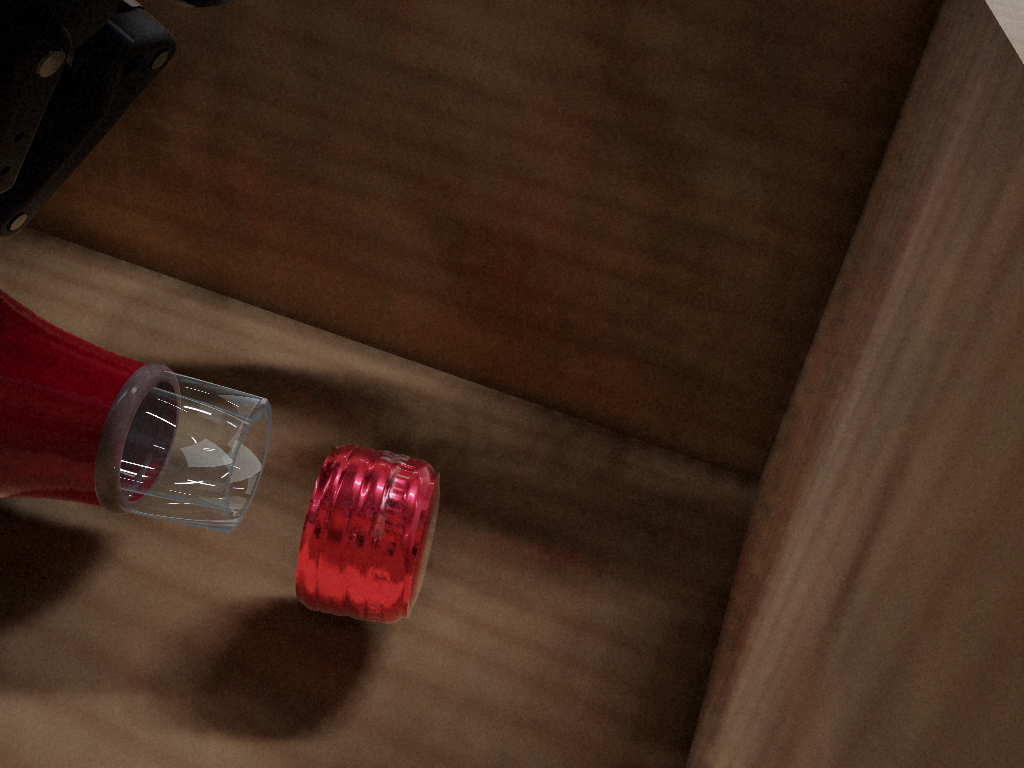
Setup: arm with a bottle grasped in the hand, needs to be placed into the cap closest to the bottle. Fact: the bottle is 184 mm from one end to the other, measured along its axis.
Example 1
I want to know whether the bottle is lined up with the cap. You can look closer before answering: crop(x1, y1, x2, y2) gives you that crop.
crop(0, 258, 510, 768)
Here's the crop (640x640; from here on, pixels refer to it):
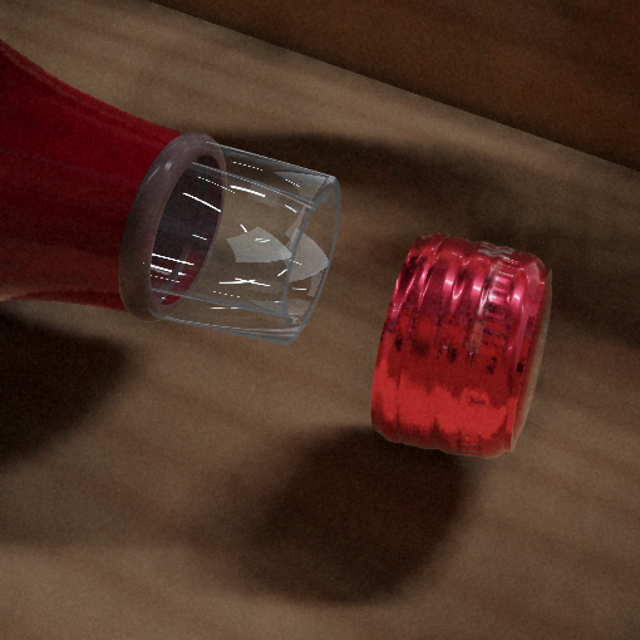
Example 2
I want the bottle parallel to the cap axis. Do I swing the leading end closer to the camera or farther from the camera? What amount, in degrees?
closer, 1.2°
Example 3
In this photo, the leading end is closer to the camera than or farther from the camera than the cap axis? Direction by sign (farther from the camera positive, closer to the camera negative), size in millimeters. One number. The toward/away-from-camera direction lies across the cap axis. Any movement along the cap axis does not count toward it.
5.8
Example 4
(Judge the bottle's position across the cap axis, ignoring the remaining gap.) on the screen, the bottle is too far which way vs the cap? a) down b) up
b
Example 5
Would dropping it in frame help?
Yes
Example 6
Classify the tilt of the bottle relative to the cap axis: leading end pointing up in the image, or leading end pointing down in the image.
down
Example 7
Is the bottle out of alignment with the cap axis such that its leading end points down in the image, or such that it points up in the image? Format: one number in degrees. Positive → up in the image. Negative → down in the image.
-2.3
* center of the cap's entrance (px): [402, 332]
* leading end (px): [310, 260]
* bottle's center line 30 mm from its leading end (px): [104, 208]
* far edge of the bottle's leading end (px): [330, 265]
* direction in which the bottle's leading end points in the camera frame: [0.97, 0.24, 0.00]
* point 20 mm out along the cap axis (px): [257, 302]
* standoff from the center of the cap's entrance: 16.0 mm
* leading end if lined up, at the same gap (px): [286, 308]
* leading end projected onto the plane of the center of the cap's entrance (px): [421, 283]
